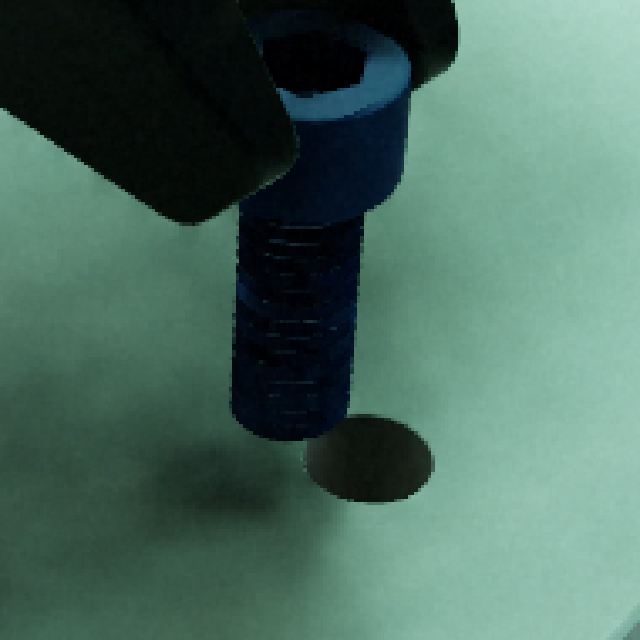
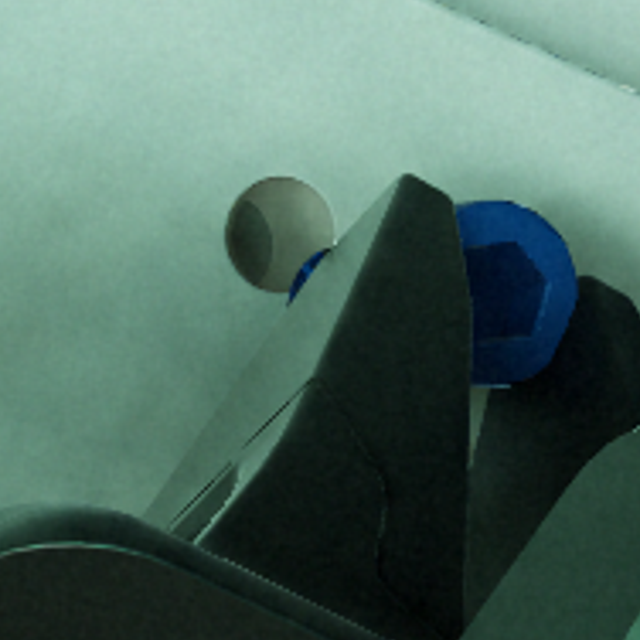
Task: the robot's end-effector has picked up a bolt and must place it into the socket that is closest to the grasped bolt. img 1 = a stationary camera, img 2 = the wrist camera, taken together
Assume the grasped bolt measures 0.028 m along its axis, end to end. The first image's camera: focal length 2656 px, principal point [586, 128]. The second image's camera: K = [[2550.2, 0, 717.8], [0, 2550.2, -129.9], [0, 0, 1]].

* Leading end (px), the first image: [289, 405]
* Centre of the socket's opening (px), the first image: [368, 457]
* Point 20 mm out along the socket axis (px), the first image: [398, 229]
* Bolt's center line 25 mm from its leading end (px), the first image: [308, 106]
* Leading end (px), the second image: [334, 300]
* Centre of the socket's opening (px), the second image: [281, 234]
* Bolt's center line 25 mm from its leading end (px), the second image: [477, 293]
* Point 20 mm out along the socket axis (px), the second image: [380, 214]
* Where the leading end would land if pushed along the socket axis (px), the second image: [310, 303]
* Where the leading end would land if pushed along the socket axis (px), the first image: [283, 461]
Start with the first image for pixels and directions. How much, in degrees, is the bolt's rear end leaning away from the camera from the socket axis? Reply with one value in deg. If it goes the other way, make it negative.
-1
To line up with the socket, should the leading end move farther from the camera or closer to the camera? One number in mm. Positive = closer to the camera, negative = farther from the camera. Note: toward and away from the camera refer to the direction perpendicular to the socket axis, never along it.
-1
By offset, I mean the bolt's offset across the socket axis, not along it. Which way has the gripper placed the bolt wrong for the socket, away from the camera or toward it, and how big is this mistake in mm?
Toward the camera, 1 mm.
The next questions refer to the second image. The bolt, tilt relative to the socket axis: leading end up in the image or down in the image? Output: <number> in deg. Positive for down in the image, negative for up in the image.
-2
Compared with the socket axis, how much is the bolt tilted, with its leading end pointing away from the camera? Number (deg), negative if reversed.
-1
